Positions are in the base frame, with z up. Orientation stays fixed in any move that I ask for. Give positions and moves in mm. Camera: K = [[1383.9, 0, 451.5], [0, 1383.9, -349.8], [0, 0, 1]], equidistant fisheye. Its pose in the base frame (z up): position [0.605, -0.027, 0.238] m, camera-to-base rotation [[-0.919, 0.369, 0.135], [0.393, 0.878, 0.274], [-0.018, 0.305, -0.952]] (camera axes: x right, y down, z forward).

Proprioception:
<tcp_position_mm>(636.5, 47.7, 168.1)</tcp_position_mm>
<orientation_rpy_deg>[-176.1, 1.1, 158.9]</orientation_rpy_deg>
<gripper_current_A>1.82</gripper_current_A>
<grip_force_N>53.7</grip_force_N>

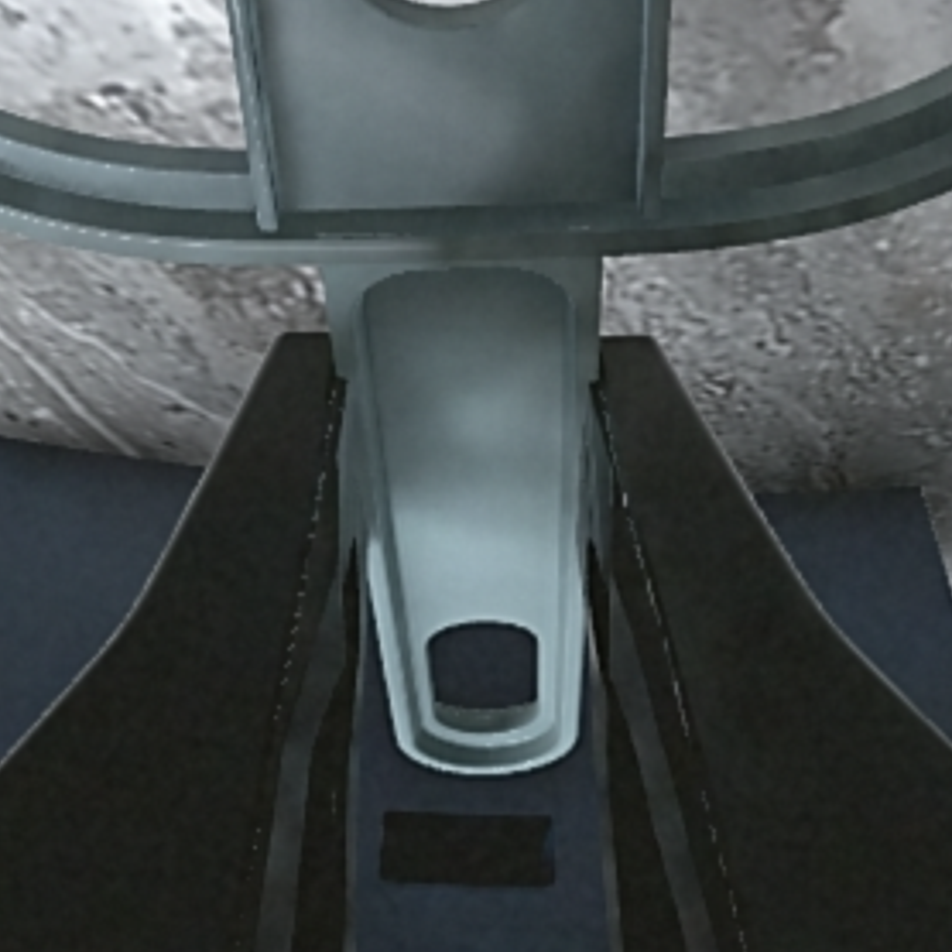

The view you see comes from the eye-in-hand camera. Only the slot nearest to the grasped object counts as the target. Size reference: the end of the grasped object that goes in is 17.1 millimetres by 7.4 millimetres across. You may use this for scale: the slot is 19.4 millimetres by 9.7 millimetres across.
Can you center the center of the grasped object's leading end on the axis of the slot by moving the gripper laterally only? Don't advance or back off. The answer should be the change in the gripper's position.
(0.1, 0.0, 1.8)
